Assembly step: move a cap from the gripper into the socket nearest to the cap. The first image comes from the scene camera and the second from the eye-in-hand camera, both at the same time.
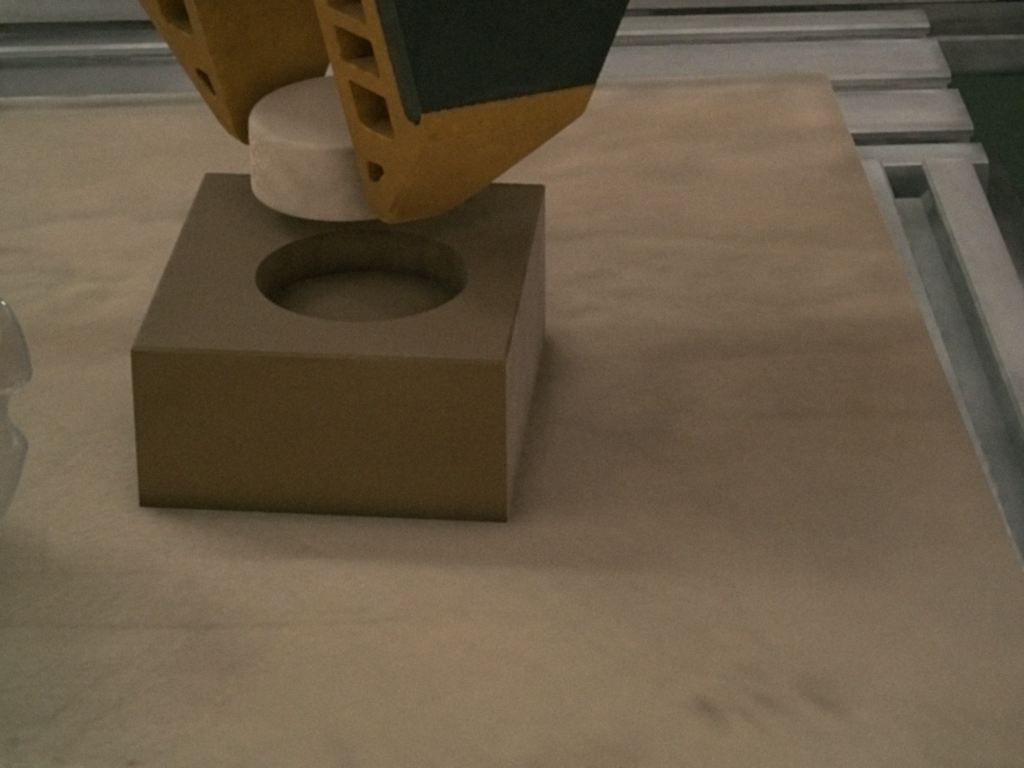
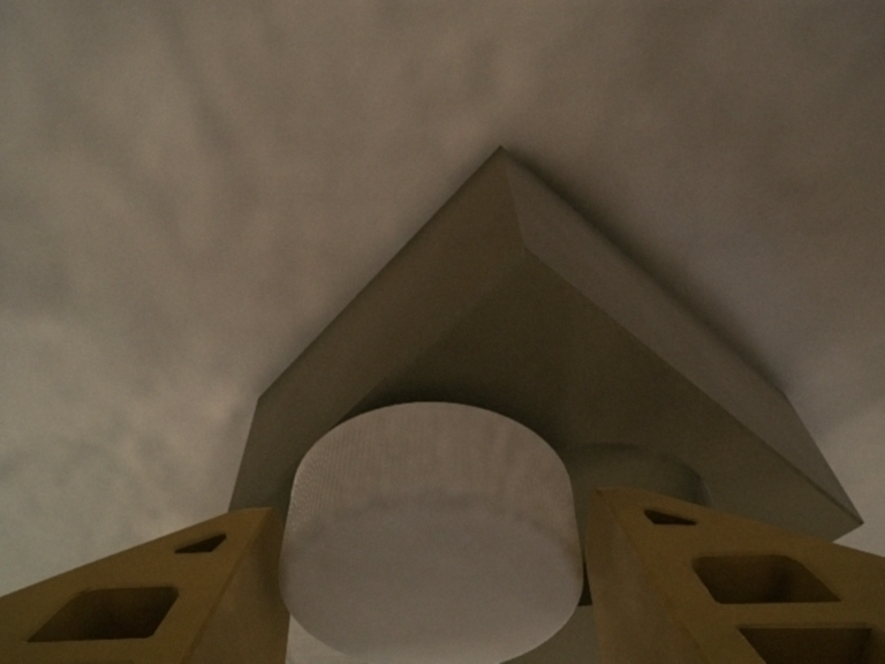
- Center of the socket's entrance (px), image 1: (362, 274)
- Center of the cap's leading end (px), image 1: (353, 180)
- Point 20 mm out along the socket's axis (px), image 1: (359, 167)
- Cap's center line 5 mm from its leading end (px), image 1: (351, 154)
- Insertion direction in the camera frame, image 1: [0.00, 0.89, 0.46]
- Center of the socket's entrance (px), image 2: (588, 532)
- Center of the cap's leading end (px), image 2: (432, 503)
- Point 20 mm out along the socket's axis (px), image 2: (617, 660)
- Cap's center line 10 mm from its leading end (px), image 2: (431, 569)
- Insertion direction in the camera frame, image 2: [-0.03, -0.58, 0.81]
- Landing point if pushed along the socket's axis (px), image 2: (431, 470)
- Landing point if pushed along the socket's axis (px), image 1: (354, 210)

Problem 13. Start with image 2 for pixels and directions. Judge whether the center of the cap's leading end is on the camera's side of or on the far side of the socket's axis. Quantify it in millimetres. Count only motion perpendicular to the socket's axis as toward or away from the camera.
Camera's side, 16.8 mm

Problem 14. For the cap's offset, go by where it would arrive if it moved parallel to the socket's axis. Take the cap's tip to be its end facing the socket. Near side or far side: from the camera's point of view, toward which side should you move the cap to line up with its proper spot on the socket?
Far side

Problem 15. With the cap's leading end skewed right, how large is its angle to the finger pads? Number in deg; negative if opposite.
2

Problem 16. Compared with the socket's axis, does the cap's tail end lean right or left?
Left

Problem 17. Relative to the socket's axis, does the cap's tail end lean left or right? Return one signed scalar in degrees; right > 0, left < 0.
-2

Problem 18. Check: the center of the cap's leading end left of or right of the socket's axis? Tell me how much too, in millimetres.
Left, 20.8 mm

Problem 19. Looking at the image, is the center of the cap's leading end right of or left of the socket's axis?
Left

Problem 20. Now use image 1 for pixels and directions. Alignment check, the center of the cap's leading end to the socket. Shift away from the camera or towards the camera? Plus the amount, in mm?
Towards, 26.7 mm

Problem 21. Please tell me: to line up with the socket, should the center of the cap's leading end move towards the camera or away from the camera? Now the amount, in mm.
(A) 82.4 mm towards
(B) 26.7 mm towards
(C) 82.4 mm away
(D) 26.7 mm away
B
